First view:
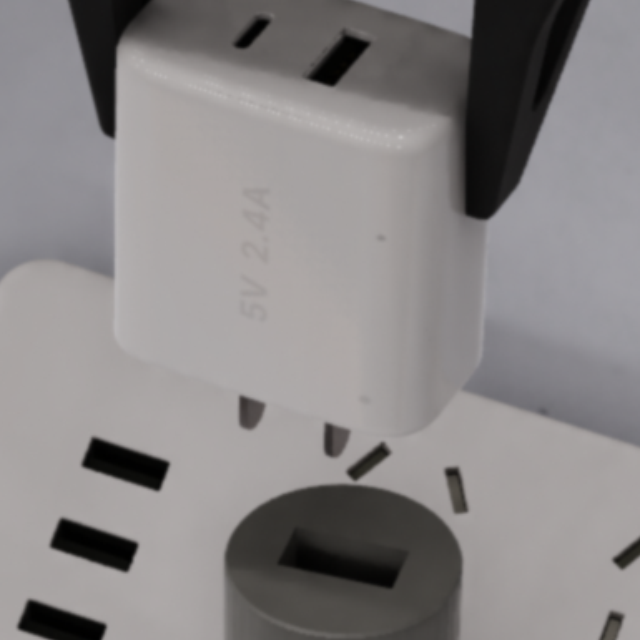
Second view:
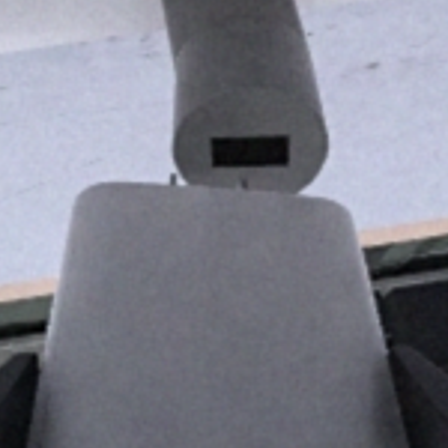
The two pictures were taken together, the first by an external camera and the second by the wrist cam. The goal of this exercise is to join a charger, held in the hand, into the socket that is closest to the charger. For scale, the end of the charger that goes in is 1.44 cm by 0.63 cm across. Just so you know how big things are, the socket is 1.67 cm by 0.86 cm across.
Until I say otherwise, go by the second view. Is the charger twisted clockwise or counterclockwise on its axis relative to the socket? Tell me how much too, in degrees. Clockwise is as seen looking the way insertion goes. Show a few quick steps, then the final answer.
Across its leading end, its midline runs from [169, 178] to [244, 184]
Matched to the socket, that would run from [169, 182] to [244, 180]
So it's rolled about 9° clockwise
So: 9° clockwise
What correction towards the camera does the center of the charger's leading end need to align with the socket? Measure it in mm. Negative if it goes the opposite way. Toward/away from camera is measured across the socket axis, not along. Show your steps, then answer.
The second view: leading end at [206, 181], socket at [250, 152]
The first view: leading end at [294, 439], socket at [343, 557]
Let g be the gap along the axis, d the offset away from the second view's camera, and s the offset to the right in the second view
s ≈ -8.9 mm
In the second view it looks 5.0 mm out along the axis: 0.65 g + 0.76 d + 0.03 s = 5.0
In the first view it looks 16.3 mm out along the axis: 0.77 g - 0.61 d - 0.17 s = 16.3
Solving: g = 14.7 mm, d = -5.7 mm
So: -5.7
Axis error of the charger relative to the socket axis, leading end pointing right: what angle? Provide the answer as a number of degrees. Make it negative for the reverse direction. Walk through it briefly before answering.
Leading end at [206, 181]
50 mm back along its center line: [212, 424]
If it were straight, that would be at [208, 425]
The difference has a component of 4.3 px right
At about 7.21 px/mm, that's 4.3 / 7.21 = 0.6 mm
Its back end leans asin(0.6 / 50) = 1° that way, so its leading end points left
So: -1
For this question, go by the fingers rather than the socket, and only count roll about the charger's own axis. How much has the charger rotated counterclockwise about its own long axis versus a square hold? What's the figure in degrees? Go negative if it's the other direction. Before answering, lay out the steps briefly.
Across its leading end, its midline runs from [169, 178] to [244, 184]
Square in the fingers, that would run from [169, 182] to [244, 180]
So it's rolled about 8° clockwise
So: -8
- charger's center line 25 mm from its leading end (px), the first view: [298, 295]
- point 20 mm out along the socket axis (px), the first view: [345, 445]
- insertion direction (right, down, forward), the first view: [-0.01, 0.78, 0.62]
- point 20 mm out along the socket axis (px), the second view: [255, 220]
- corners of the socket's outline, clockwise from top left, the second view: [209, 137], [290, 135], [289, 166], [211, 168]
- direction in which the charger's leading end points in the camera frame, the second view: [0.01, -0.61, 0.79]
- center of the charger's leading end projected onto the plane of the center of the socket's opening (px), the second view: [206, 133]
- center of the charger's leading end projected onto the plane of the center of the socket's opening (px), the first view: [293, 521]
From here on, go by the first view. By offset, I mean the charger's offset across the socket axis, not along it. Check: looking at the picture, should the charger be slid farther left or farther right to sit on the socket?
Farther right
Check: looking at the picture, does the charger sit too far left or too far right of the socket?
Too far left
